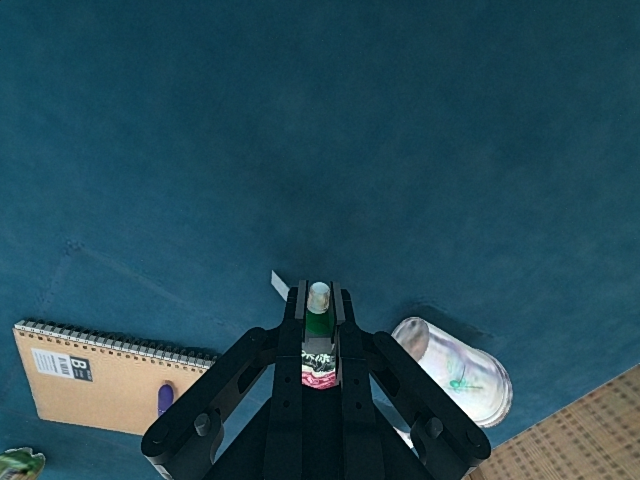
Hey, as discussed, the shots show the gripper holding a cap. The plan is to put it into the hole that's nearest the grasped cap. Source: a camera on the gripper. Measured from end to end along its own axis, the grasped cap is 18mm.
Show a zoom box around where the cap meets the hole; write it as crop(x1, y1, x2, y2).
crop(280, 260, 380, 360)
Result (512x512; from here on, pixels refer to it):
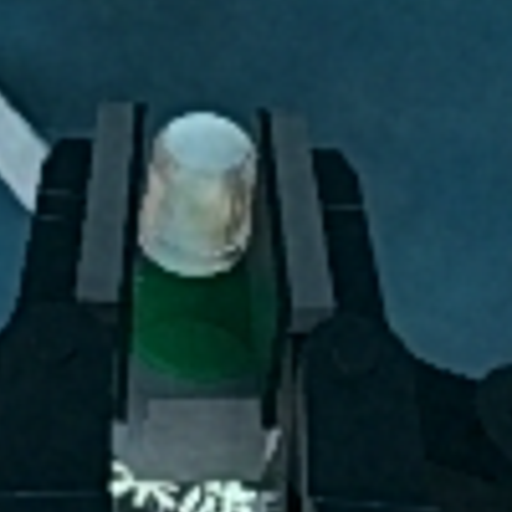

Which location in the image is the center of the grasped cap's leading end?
[192, 233]

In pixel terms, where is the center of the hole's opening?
[200, 315]

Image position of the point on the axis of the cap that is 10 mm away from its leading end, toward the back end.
[201, 182]

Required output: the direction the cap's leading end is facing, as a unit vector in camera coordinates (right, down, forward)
[-0.12, 0.86, 0.49]

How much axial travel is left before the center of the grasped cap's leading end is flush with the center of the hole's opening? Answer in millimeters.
7 mm

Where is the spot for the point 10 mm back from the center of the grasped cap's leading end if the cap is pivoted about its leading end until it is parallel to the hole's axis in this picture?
[201, 178]

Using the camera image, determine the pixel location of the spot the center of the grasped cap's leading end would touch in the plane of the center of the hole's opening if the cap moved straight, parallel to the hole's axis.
[187, 268]

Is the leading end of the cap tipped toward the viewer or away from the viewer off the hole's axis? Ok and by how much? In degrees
6 deg away

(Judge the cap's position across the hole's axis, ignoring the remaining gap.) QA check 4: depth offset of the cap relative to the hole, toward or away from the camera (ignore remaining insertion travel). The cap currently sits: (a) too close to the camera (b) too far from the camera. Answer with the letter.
b

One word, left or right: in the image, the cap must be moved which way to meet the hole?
right

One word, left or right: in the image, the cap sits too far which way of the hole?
left
